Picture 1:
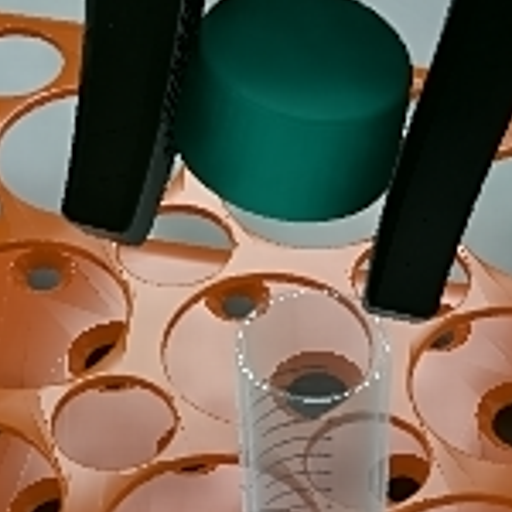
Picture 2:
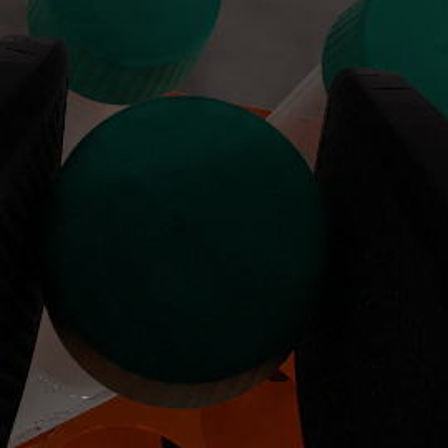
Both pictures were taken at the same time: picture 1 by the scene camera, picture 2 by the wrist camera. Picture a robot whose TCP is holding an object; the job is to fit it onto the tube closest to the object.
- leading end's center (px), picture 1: [285, 143]
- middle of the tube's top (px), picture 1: [313, 345]
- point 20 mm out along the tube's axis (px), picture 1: [312, 201]
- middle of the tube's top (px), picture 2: [88, 310]
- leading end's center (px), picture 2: [179, 261]
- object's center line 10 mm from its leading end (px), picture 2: [186, 233]
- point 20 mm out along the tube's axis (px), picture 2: [129, 272]
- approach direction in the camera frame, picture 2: [-0.23, 0.41, 0.88]
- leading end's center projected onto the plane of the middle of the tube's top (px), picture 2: [114, 314]
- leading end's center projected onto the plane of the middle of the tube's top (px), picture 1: [289, 341]
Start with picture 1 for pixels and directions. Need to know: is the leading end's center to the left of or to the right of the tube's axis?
left
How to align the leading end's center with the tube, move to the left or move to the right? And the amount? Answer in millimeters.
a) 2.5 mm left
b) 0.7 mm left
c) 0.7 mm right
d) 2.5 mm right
d
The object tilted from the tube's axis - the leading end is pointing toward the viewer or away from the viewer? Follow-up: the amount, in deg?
1° away
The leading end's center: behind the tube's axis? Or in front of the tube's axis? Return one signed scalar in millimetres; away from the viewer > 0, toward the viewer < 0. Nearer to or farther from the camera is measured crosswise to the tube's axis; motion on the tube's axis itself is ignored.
+0.6
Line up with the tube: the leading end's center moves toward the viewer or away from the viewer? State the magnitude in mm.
0.6 mm toward
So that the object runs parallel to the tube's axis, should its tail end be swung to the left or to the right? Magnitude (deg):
11° left
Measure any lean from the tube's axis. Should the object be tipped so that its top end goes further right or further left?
left
